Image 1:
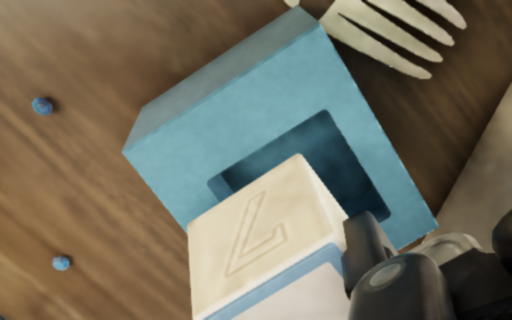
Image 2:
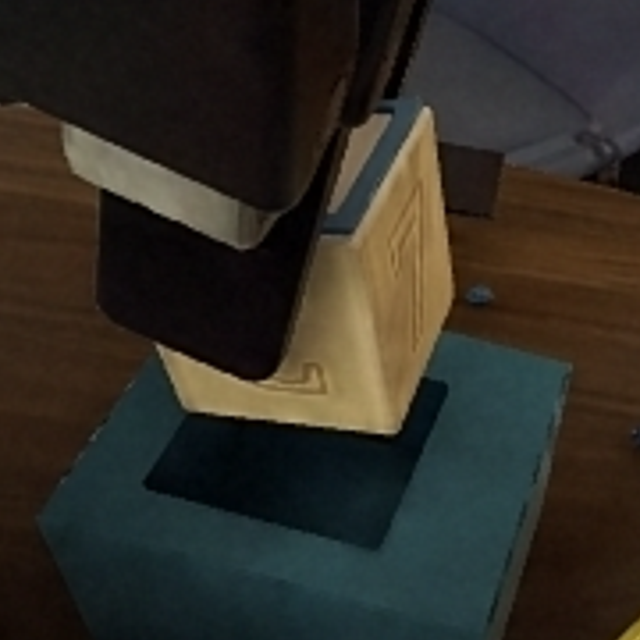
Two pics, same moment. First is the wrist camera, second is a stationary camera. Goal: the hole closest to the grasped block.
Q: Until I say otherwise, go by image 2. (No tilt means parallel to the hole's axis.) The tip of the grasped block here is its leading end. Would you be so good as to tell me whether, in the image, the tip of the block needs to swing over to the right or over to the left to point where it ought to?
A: It needs to swing 9° over to the left.

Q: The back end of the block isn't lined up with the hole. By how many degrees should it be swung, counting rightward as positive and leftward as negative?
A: +9°

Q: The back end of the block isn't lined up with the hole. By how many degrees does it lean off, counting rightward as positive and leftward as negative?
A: -9°

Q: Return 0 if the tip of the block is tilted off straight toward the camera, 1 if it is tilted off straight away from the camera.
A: 0

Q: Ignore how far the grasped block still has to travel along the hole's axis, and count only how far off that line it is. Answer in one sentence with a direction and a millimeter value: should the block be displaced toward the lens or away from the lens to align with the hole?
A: It should be displaced 6.3 mm toward the lens.

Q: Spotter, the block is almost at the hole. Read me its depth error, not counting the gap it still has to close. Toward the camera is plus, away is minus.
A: -6.3 mm

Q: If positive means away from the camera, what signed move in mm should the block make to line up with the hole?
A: -6.3 mm

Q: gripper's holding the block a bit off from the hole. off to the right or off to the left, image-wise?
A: to the right

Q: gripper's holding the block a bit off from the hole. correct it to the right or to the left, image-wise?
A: to the left

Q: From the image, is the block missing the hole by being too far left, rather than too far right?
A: No

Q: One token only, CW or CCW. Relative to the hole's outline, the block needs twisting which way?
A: CW

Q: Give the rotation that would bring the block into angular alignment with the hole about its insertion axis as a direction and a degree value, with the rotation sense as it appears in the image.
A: clockwise 2 deg
